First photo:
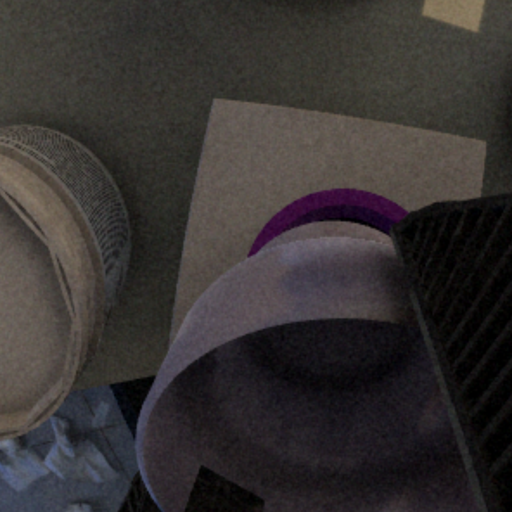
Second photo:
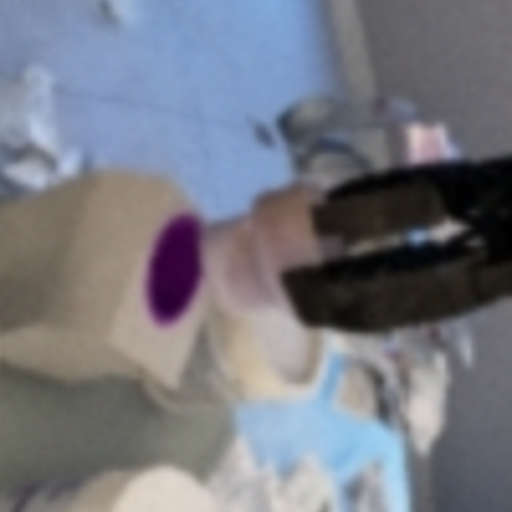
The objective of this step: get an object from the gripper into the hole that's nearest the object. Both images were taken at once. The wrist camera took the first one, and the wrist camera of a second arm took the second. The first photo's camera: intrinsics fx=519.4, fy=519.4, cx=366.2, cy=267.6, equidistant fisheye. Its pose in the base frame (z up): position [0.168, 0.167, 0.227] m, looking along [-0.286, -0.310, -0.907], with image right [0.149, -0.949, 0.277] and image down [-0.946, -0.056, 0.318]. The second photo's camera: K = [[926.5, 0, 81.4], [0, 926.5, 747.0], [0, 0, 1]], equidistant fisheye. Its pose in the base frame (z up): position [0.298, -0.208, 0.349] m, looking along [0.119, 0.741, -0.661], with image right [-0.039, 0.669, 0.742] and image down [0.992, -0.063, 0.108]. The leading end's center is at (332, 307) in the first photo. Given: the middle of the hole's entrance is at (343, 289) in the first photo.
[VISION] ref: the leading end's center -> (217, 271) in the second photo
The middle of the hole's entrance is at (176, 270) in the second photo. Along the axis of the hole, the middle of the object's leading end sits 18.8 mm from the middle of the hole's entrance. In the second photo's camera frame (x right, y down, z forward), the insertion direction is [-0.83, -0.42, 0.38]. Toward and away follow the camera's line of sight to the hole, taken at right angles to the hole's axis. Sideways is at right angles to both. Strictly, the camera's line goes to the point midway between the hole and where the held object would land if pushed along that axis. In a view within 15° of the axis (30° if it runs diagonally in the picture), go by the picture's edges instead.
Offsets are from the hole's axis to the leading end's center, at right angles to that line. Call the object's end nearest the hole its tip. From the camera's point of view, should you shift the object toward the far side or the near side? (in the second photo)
The near side
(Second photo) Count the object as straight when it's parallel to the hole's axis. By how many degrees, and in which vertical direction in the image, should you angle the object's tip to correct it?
28° up
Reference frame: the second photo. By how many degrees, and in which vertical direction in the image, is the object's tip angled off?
28° down
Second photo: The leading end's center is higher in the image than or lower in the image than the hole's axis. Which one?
Higher
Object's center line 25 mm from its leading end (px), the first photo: (334, 369)
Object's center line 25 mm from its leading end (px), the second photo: (267, 259)
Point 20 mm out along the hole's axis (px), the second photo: (214, 279)
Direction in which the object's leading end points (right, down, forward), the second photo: [-0.85, 0.04, 0.52]
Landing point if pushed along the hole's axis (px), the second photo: (181, 263)
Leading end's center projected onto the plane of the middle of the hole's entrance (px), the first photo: (332, 305)
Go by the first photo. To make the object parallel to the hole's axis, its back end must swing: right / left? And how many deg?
Left, 1 degree
